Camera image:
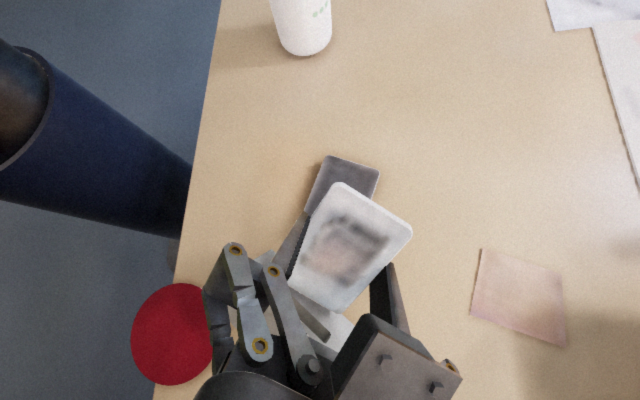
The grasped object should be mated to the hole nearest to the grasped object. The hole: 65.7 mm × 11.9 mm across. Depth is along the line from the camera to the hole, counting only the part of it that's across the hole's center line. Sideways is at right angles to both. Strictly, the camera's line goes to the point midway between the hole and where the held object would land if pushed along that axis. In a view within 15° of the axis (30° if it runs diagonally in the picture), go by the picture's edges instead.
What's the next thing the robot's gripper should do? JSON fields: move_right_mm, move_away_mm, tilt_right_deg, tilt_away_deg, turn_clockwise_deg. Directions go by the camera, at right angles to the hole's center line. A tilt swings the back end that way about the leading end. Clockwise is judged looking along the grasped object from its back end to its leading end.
{"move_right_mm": 0.1, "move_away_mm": -9.7, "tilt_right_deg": -1, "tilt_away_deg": -1, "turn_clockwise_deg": 19}
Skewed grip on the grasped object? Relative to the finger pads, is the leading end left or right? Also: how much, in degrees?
1 deg left
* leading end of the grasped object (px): [307, 293]
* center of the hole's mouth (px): [296, 307]
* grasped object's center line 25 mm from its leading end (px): [323, 272]
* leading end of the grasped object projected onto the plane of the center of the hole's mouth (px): [301, 300]
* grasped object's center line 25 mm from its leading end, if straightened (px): [322, 272]
